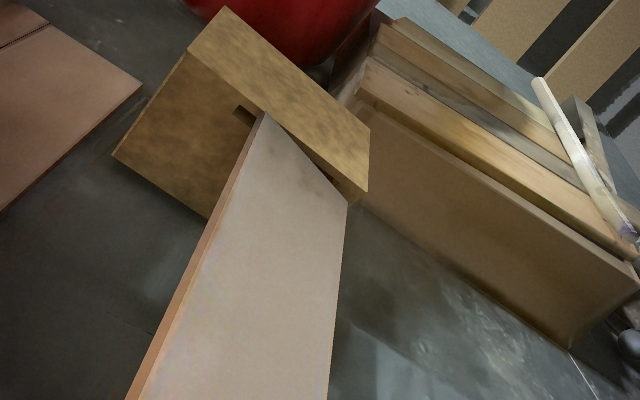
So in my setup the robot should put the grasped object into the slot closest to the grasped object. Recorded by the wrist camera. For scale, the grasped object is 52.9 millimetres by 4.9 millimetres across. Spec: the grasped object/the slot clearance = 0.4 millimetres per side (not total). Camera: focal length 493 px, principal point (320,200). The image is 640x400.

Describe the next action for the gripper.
Tilt the grasped object's tail end 3.4° away from the camera, pivoting on its leading end. Turn it 9.4° counterclockwise, as seen from its tail end. Shift the grasped object 8.0 mm left and 1.7 mm toward the camera. Then guide it straight in.

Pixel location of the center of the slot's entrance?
(287,149)

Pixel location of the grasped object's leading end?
(304,161)

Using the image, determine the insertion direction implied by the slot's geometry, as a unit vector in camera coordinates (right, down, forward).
[0.10, -0.61, 0.79]

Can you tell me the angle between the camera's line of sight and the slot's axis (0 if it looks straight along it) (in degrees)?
33.0°

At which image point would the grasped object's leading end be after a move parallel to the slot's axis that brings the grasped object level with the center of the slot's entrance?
(305,157)
